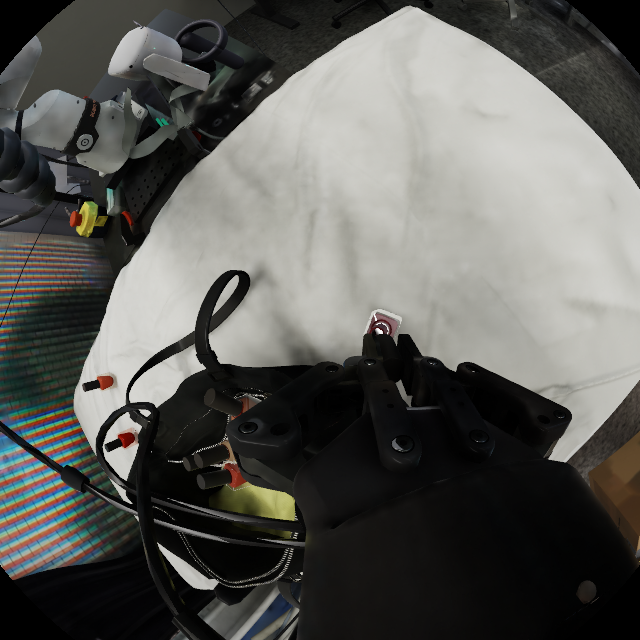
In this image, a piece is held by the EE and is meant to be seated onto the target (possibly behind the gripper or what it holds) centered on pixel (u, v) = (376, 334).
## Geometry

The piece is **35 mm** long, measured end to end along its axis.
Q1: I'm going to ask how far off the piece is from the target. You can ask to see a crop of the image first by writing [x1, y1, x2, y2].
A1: [340, 300, 440, 400]
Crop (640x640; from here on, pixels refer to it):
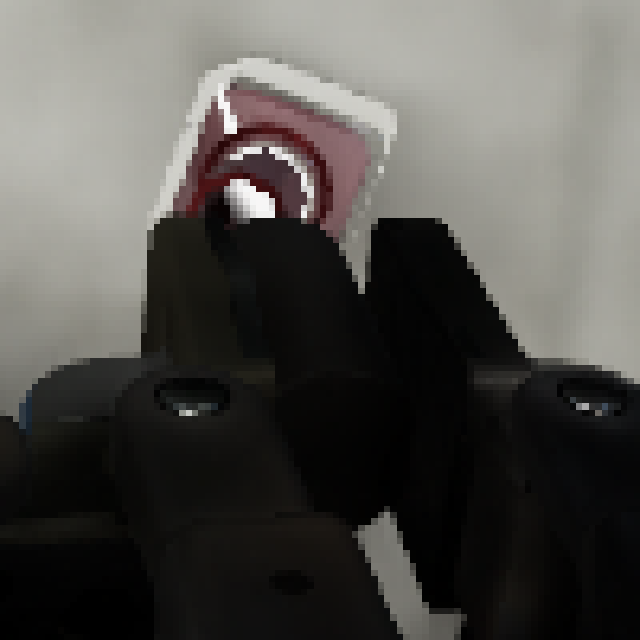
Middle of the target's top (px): (236, 223)
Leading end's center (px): (270, 288)
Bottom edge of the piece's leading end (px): (264, 360)
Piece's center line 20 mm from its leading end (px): (301, 379)
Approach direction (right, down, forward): [0.32, -0.08, 0.94]
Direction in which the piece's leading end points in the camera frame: [0.06, -0.34, 0.94]
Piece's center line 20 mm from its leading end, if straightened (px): (248, 324)
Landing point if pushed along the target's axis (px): (292, 252)
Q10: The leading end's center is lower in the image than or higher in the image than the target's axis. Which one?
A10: Lower
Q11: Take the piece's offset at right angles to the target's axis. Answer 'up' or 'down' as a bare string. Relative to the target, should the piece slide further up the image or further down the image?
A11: up
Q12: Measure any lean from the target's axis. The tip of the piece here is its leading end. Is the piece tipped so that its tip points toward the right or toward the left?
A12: Its tip points toward the left.
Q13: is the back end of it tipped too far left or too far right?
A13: right
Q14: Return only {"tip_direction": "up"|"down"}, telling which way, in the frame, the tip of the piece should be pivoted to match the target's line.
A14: {"tip_direction": "down"}
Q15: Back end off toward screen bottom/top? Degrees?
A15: Toward screen bottom, 15°
